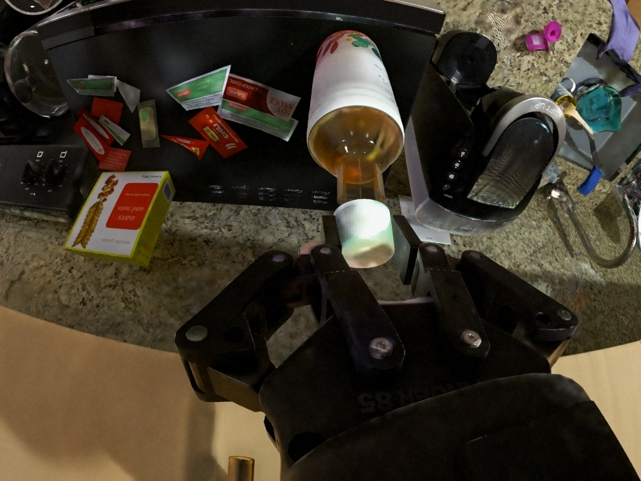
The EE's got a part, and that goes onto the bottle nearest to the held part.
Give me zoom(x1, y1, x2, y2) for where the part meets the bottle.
zoom(290, 150, 410, 270)
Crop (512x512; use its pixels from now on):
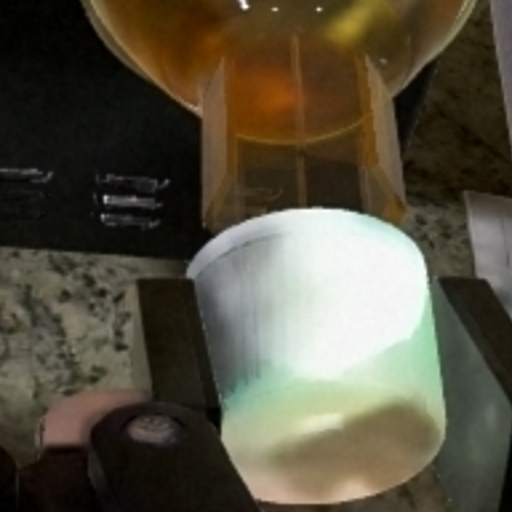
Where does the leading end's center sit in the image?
[304, 284]
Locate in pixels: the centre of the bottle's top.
[304, 216]
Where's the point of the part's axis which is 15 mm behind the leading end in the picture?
[310, 381]
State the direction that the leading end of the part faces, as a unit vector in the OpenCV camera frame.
[0.02, -0.84, 0.54]
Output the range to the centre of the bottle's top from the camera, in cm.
17.5 cm
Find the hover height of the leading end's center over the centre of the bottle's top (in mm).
7.8
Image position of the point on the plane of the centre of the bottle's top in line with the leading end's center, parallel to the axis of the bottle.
[301, 237]
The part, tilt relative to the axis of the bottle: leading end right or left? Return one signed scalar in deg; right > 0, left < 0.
0
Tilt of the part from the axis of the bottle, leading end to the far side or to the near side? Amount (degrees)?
1° to the near side
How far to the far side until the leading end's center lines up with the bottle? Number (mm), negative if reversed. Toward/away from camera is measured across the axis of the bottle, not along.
-4.2
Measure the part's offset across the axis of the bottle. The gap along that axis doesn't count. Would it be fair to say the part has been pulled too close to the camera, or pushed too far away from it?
pushed
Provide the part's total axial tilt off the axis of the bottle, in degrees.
1
